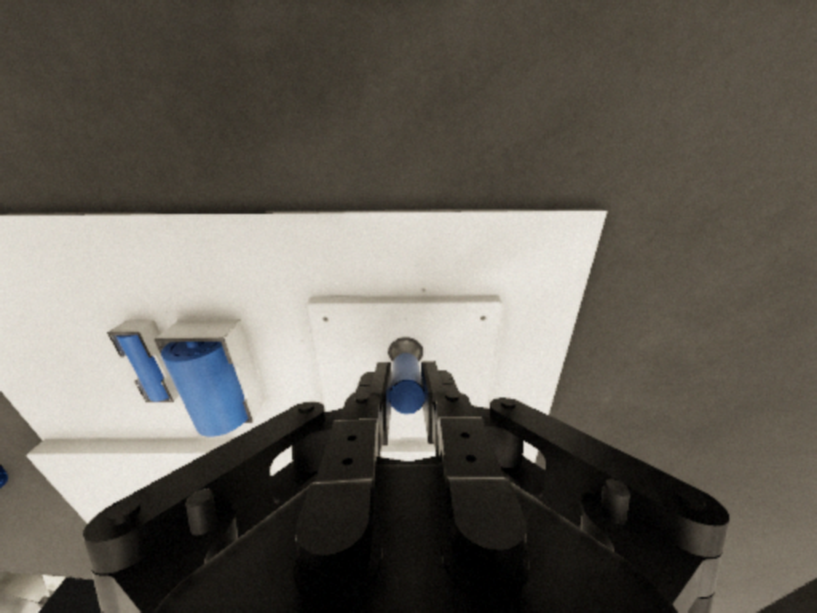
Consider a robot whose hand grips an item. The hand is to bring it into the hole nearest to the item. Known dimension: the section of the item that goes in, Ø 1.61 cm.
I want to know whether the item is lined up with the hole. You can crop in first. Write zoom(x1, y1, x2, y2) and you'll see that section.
zoom(290, 270, 480, 460)
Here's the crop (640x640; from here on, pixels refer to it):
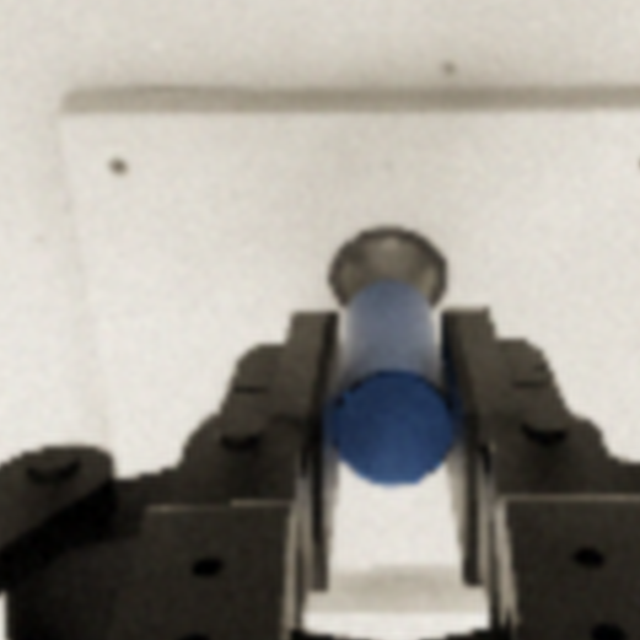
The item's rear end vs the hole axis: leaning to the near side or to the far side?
Near side
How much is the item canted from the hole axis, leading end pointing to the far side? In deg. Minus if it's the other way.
23
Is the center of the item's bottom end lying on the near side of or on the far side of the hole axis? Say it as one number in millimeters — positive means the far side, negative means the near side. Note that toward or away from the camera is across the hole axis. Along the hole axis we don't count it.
6
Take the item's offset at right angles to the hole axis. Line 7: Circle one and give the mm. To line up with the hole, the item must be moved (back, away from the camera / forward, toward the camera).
Forward, toward the camera, 6 mm
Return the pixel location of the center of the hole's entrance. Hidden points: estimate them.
(388, 277)
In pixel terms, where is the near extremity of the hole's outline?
(388, 238)
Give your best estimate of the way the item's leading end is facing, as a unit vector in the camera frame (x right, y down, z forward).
[-0.01, -0.09, 1.00]
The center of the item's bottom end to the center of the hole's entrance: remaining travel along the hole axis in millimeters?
5 mm
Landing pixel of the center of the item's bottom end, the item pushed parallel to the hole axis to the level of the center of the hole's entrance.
(389, 302)
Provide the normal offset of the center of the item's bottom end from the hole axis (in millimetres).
6 mm
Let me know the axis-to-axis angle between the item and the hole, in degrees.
23 deg
